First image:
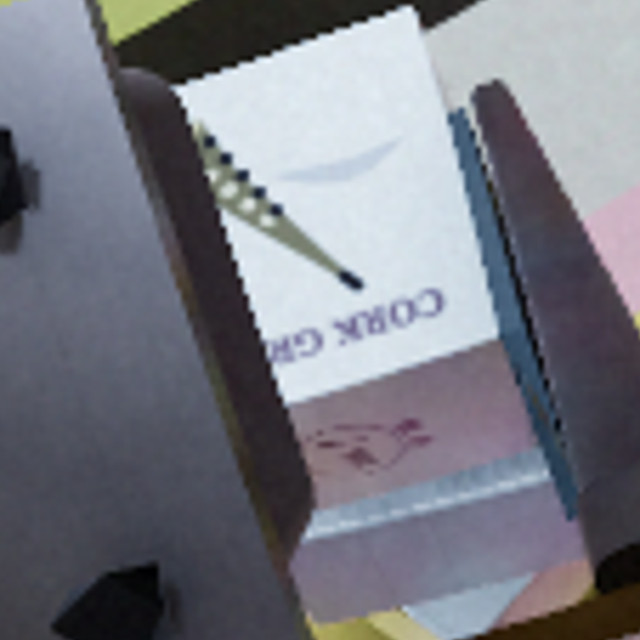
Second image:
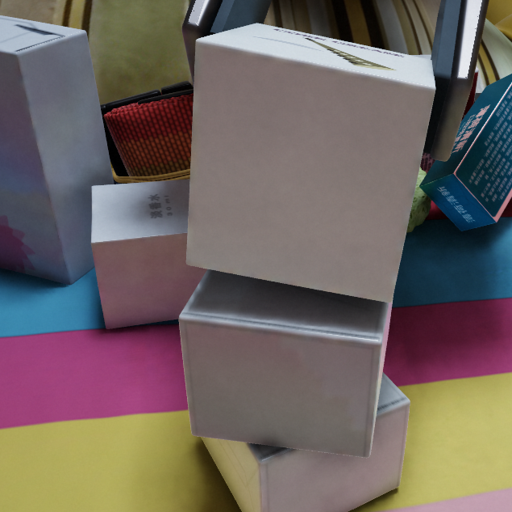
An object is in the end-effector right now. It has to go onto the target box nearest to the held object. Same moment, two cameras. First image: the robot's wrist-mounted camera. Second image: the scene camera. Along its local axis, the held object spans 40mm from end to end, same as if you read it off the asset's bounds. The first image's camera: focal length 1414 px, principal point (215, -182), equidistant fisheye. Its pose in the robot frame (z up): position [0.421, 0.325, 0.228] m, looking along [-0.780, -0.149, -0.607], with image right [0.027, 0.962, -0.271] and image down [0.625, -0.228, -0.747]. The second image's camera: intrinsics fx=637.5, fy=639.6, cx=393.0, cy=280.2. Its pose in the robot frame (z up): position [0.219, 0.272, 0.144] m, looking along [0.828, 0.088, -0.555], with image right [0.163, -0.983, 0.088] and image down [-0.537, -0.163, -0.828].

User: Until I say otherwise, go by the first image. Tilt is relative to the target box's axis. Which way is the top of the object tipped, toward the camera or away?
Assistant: toward
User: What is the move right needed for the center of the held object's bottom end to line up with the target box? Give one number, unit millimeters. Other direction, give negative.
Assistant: 0.5
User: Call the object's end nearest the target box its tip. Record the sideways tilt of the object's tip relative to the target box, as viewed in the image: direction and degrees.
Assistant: Right, 6°
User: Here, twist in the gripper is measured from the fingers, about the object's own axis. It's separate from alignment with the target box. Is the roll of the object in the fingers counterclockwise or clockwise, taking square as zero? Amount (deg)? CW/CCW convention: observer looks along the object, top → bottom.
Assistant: 0 deg
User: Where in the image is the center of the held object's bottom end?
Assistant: (370, 344)
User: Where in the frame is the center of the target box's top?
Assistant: (380, 358)
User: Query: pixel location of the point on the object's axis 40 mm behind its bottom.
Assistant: (273, 213)
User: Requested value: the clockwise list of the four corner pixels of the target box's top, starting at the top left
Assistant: (210, 255), (492, 179), (578, 470), (250, 552)
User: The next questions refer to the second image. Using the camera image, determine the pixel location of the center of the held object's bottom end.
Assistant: (306, 244)
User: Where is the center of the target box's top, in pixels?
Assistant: (303, 266)
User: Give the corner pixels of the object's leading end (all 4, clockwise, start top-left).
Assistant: (239, 197), (400, 228), (392, 304), (183, 266)
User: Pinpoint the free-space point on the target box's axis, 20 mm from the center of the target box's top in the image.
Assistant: (304, 182)
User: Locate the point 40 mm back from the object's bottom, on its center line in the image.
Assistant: (332, 49)
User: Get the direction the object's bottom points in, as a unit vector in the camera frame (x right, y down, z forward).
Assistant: [-0.18, 0.88, 0.44]
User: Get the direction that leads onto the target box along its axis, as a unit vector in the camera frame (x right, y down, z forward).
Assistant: [-0.09, 0.83, 0.55]
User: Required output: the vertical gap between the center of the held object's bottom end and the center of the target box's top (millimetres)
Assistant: 5.2 mm
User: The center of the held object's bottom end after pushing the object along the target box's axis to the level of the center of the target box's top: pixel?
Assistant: (306, 265)
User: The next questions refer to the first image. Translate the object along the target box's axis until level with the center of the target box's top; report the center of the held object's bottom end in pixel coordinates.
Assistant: (378, 362)
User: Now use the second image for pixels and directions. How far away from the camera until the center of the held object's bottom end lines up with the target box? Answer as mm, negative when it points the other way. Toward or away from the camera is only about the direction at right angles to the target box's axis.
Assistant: -0.5
